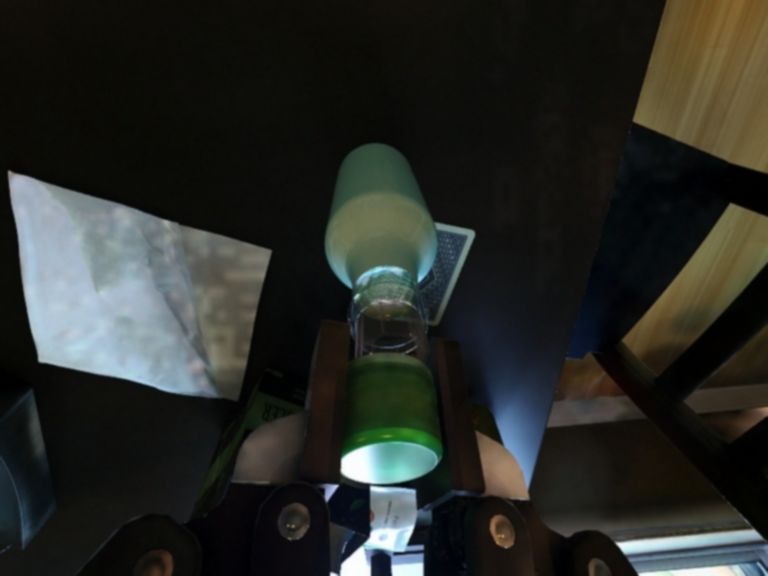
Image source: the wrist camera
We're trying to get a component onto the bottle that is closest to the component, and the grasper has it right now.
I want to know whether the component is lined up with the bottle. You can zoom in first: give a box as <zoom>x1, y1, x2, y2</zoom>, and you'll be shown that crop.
<zoom>310, 320, 510, 520</zoom>
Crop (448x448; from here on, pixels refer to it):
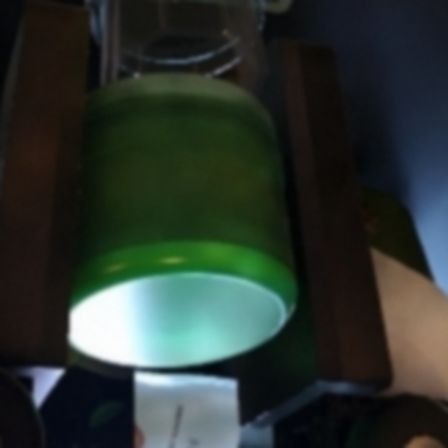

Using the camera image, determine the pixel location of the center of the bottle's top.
(184, 89)

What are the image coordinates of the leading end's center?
(163, 140)

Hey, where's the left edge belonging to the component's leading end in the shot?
(52, 148)

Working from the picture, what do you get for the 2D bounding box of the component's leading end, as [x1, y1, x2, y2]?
[52, 70, 274, 198]

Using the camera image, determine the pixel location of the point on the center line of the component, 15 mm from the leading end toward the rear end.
(171, 267)

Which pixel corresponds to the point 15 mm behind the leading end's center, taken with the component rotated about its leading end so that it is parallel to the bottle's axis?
(170, 255)

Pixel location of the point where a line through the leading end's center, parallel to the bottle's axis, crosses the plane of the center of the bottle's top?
(161, 105)

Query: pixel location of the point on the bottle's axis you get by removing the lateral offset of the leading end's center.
(188, 124)

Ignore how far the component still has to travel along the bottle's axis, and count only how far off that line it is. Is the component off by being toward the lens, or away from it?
Away from the lens, 2.2 mm.

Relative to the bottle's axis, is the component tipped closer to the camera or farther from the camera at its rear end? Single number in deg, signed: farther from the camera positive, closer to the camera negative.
8.5

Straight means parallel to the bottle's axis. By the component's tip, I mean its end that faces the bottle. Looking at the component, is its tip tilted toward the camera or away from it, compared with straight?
toward

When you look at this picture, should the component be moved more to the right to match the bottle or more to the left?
right

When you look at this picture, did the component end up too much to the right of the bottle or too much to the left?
left
